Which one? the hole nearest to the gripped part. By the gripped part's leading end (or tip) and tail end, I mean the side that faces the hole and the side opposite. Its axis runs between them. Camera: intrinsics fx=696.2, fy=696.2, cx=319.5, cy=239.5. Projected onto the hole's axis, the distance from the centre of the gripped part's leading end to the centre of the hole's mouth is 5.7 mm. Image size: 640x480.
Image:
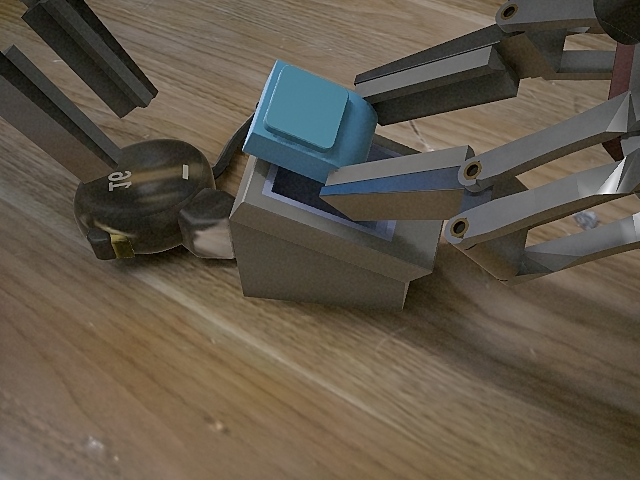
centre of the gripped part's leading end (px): (310, 139)
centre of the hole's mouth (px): (339, 175)
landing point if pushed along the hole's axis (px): (306, 144)
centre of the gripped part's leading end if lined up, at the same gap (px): (344, 171)
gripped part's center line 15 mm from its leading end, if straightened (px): (322, 125)
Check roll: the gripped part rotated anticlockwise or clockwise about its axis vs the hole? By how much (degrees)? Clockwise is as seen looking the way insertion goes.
1 deg clockwise
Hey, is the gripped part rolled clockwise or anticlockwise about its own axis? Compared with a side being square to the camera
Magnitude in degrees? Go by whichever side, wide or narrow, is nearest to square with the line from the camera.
17 deg anticlockwise
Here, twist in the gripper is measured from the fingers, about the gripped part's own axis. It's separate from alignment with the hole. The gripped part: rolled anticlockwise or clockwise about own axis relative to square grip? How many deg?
0 deg
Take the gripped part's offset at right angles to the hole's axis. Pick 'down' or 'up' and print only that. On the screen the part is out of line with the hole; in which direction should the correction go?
down
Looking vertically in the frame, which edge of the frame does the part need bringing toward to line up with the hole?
The bottom edge
